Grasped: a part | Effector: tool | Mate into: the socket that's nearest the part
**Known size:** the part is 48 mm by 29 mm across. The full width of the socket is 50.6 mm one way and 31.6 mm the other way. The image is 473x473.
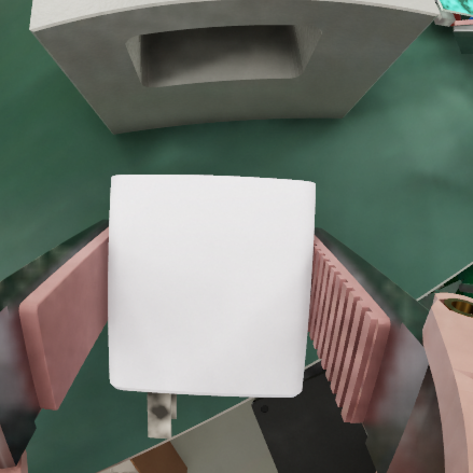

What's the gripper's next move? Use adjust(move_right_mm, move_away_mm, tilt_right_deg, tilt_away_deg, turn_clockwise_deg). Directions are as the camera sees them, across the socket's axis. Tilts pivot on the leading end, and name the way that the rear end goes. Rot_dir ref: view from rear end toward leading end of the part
adjust(6.2, 0.7, 8, -2, 1)
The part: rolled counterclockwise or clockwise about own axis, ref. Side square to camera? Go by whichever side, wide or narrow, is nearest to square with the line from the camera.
Counterclockwise
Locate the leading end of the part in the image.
(214,185)
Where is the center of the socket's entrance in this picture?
(223,56)
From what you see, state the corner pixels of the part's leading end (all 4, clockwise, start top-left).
(107,175), (319,182), (295,197), (135,191)
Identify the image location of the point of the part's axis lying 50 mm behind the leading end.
(207,373)
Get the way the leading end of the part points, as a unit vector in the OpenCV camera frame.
[0.04, -0.99, -0.15]
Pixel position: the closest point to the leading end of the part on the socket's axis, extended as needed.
(237,183)
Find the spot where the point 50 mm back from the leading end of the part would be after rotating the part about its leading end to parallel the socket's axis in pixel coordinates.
(231,375)
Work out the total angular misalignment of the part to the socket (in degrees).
8 degrees
